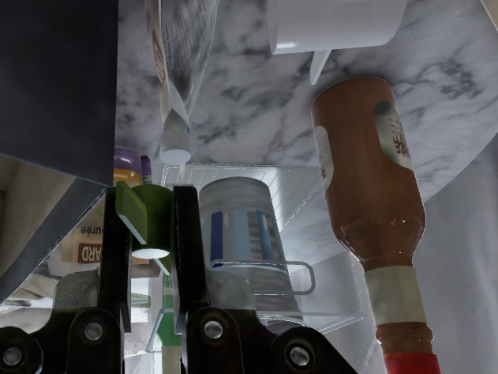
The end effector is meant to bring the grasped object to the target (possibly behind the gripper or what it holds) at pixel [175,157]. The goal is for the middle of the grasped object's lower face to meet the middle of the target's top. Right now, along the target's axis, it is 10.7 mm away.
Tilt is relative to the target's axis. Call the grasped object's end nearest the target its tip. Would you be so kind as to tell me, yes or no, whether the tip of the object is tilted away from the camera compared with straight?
No

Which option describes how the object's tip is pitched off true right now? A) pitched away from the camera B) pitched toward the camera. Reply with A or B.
B

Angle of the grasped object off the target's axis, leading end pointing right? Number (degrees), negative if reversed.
-1

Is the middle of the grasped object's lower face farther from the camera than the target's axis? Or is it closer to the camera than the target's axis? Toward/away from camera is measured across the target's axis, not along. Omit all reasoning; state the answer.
farther

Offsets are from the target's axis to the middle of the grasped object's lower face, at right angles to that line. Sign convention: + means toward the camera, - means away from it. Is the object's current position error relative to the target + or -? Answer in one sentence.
The error is -.

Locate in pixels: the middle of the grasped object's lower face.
[148, 192]

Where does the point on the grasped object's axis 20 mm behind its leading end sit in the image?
[148, 252]

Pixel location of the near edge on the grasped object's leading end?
[147, 180]

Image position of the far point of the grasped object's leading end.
[149, 203]

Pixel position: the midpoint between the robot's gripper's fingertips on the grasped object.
[149, 205]

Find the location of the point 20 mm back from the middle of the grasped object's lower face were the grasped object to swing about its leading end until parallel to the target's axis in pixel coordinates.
[147, 251]

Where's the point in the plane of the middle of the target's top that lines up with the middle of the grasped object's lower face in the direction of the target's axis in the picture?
[148, 163]
